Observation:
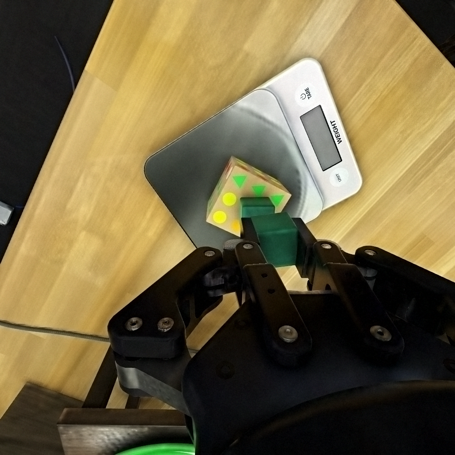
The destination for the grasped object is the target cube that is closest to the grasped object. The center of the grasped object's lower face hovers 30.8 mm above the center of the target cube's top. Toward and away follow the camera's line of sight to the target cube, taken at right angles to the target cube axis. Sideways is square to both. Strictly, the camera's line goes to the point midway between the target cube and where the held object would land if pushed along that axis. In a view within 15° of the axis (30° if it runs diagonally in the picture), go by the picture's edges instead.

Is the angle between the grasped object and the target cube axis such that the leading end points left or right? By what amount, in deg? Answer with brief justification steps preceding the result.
Leading end at [269, 230]
20 mm back along its center line: [274, 245]
If it were straight, that would be at [275, 244]
The difference has a component of 0.9 px left
At about 1.69 px/mm, that's 0.9 / 1.69 = 0.5 mm
Its tail end leans asin(0.5 / 20) = 1° that way, so its leading end points right
Answer: 1° right

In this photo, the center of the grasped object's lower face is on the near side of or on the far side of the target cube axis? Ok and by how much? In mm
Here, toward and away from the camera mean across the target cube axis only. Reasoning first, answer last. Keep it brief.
Leading end at [269, 230], target cube at [258, 221]
Gap along the axis ≈ 30.8 mm
Pushed straight on, it lands at [262, 214]
Its miss has a component of 5.2 px to the near side
Scale that way ≈ 1.18 px/mm
Offset = 5.2 / 1.18 = 4.4 mm
Answer: 4.4 mm to the near side

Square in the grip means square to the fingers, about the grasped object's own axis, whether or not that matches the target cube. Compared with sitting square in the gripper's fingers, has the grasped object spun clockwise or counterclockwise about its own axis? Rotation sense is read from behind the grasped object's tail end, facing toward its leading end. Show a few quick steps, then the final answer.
Across its leading end, its midline runs from [250, 233] to [288, 228]
Square in the fingers, that would run from [250, 230] to [288, 230]
So it's rolled about 8° counterclockwise
Answer: counterclockwise

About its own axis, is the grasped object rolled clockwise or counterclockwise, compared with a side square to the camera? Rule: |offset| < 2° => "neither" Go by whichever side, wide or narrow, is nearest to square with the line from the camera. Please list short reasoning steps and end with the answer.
Across its leading end, its midline runs from [250, 233] to [288, 228]
Square to the camera, that would run from [251, 237] to [287, 223]
So it's rolled about 15° clockwise
Answer: clockwise

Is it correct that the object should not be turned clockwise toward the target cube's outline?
No

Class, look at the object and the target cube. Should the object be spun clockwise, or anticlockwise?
clockwise

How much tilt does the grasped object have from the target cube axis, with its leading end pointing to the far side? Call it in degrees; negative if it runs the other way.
-2

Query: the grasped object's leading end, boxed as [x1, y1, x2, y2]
[248, 210, 289, 249]

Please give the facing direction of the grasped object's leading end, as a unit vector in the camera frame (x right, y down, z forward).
[-0.02, -0.43, 0.90]
